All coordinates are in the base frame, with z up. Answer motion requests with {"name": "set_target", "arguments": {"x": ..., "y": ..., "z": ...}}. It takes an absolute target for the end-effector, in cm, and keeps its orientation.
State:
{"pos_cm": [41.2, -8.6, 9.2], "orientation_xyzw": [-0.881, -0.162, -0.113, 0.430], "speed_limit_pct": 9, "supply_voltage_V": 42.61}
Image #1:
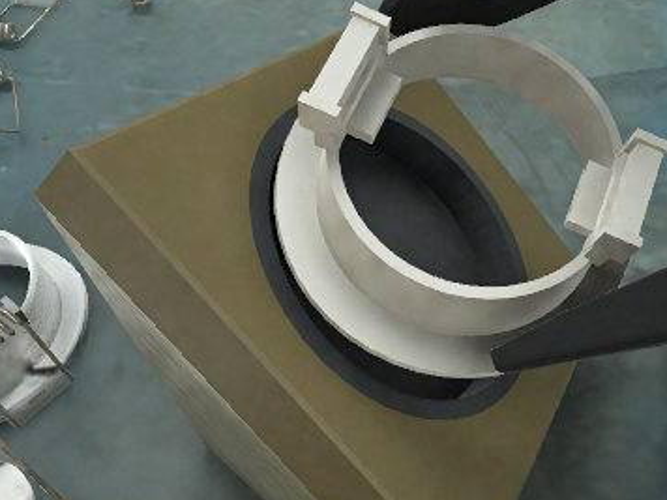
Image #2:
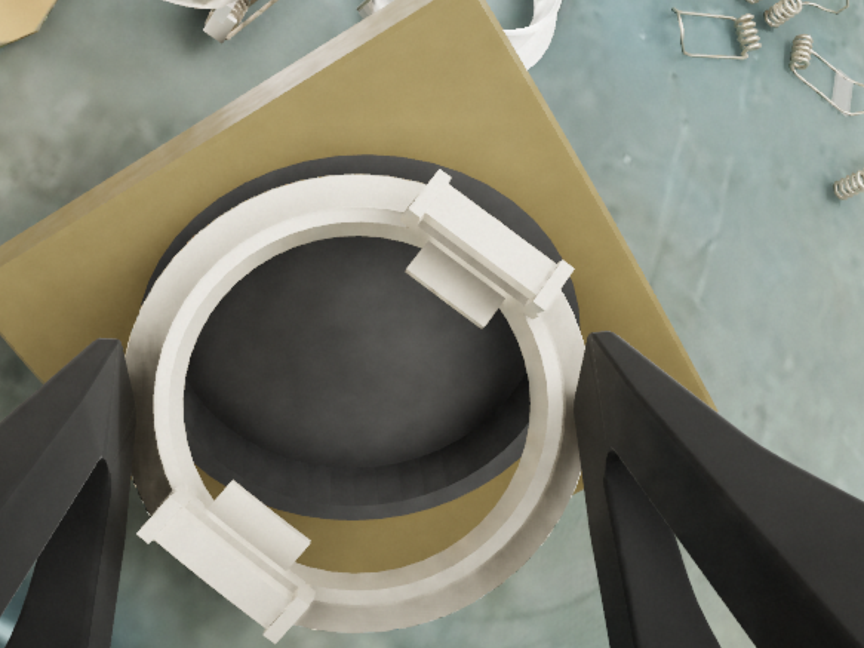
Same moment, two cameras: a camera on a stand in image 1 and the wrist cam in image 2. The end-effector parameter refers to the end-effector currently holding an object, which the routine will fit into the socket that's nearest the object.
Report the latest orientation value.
[-0.881, -0.162, -0.113, 0.430]
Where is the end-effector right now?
[41.2, -8.6, 9.2]
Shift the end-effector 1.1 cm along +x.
{"name": "set_target", "arguments": {"x": 42.3, "y": -8.6, "z": 9.2}}
